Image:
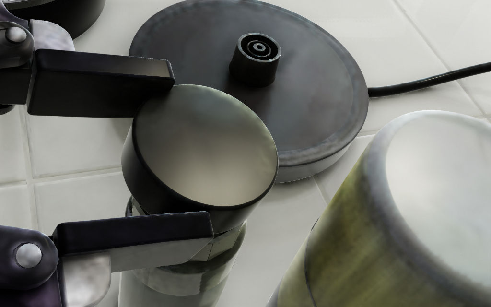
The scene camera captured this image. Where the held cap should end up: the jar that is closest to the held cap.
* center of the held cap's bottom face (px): (193, 170)
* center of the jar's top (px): (193, 192)
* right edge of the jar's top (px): (251, 205)
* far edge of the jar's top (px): (203, 147)
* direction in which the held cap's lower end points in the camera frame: [-0.39, 0.59, 0.71]
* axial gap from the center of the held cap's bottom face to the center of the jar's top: 13.0 mm
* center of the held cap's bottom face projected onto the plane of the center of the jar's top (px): (187, 194)
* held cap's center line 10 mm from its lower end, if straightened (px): (198, 149)

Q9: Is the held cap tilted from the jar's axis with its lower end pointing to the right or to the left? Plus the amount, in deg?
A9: 10.4° left

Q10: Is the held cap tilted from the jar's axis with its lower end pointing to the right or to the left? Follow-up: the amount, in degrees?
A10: 10.4° left

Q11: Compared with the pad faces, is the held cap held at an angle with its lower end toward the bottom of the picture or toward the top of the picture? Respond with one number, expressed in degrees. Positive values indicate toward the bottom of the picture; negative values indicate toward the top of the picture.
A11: 8.1

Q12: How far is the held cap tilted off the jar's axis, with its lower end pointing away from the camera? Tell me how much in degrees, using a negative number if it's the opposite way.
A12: -2.0

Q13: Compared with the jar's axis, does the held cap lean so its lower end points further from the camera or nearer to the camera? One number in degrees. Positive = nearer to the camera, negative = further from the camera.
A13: 2.0
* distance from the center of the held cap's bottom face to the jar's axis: 1.9 mm
